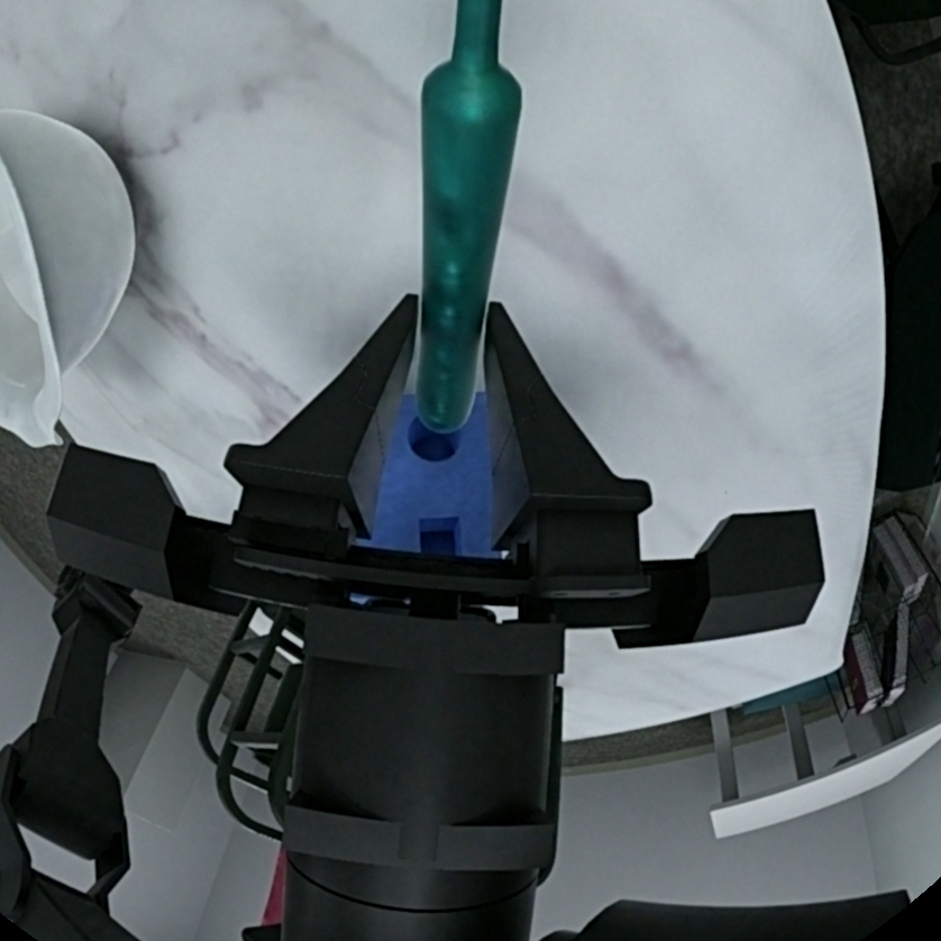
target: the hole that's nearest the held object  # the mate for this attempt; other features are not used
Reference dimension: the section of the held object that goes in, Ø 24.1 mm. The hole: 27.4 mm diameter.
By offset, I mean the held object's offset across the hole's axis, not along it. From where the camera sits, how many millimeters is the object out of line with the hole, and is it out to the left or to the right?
2.7 mm, to the right

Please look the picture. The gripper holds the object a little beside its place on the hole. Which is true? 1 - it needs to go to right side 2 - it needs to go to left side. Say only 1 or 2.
2

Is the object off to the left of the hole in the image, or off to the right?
It's off to the right.

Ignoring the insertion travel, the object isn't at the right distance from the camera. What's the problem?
It's too close to the camera.
